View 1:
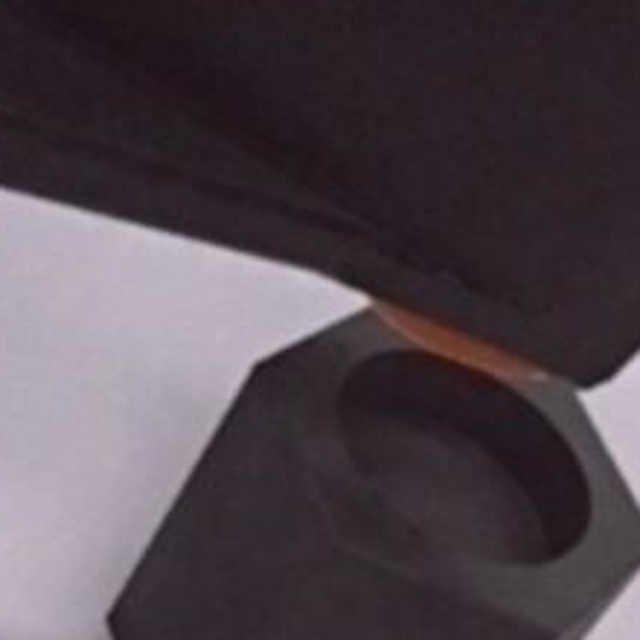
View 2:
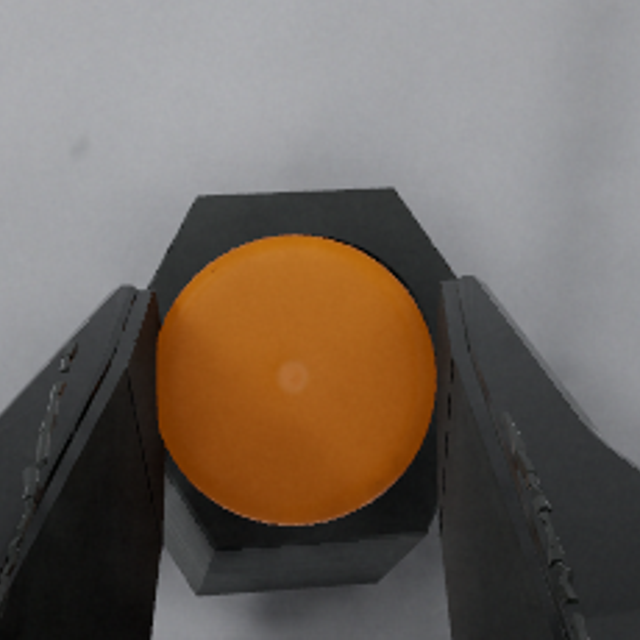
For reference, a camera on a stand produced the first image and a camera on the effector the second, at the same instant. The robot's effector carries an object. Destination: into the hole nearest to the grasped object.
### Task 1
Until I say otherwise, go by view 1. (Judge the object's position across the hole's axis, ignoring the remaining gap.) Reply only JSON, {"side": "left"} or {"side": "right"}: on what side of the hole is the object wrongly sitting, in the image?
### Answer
{"side": "left"}

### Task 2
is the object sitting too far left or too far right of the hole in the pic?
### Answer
too far left

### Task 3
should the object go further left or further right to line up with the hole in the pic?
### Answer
further right

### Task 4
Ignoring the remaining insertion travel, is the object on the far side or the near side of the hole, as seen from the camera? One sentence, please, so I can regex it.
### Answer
It is on the near side.

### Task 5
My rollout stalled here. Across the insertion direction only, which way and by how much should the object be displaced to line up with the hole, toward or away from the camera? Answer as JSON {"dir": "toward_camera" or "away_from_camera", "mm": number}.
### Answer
{"dir": "away_from_camera", "mm": 1.9}

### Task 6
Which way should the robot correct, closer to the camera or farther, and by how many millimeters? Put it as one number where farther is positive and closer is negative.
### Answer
+1.9 mm

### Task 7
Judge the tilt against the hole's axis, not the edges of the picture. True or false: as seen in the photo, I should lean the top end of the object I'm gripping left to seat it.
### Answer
False

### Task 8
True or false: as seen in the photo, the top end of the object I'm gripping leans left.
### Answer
True
